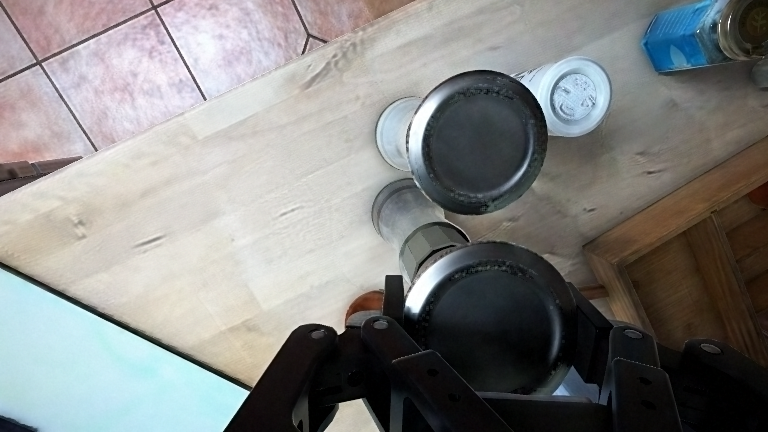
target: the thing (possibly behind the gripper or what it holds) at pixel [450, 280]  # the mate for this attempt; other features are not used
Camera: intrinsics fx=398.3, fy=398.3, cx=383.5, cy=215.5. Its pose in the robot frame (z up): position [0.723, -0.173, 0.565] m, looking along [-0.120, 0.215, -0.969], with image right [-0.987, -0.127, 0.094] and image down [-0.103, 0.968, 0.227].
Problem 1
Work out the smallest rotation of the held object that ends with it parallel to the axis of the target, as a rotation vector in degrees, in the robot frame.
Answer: [-11, -7, 0]
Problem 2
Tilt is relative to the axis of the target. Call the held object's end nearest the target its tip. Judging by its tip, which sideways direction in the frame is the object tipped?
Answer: Right
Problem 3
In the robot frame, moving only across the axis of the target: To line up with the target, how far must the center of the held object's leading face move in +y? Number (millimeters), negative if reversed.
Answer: -0.6
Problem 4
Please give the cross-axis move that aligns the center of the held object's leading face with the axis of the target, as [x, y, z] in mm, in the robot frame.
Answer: [0.2, -0.6, 0.0]
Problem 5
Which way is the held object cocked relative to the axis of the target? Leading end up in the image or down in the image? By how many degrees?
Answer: Down, 12°
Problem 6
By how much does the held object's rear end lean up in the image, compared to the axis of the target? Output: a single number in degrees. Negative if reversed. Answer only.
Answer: 12
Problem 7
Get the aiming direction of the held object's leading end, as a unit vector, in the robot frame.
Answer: [-0.13, 0.19, -0.97]
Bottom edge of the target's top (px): [449, 316]
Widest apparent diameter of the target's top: 79 px
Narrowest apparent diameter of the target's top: 71 px
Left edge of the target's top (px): [411, 281]
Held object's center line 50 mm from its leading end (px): [484, 324]
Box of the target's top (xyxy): [412, 243, 488, 315]
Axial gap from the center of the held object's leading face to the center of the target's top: 17.2 mm
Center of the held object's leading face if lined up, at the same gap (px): [459, 293]
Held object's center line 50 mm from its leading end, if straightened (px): [496, 349]
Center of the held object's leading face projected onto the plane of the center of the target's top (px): [451, 281]
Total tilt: 13°
